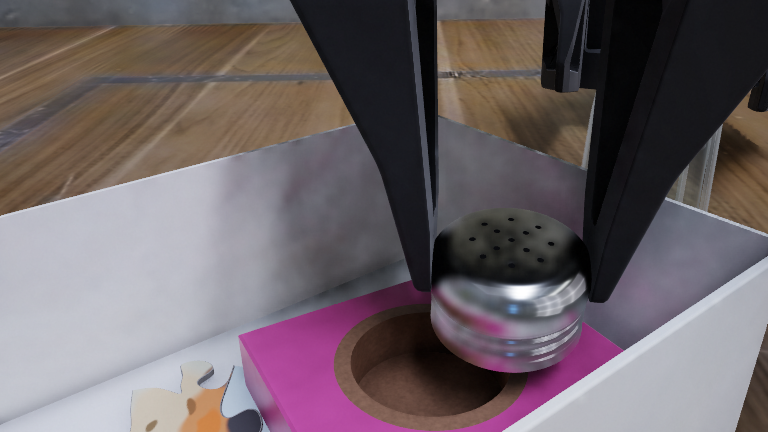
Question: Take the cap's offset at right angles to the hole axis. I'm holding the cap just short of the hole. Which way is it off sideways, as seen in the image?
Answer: Right.
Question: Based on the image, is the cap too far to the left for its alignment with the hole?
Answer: No
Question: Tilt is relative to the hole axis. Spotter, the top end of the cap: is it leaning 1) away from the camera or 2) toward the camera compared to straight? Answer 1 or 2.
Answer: 2
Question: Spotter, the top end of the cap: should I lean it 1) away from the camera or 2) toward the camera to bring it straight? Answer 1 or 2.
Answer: 1
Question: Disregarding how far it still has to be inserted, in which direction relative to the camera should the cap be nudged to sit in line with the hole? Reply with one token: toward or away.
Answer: toward
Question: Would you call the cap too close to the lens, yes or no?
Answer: No
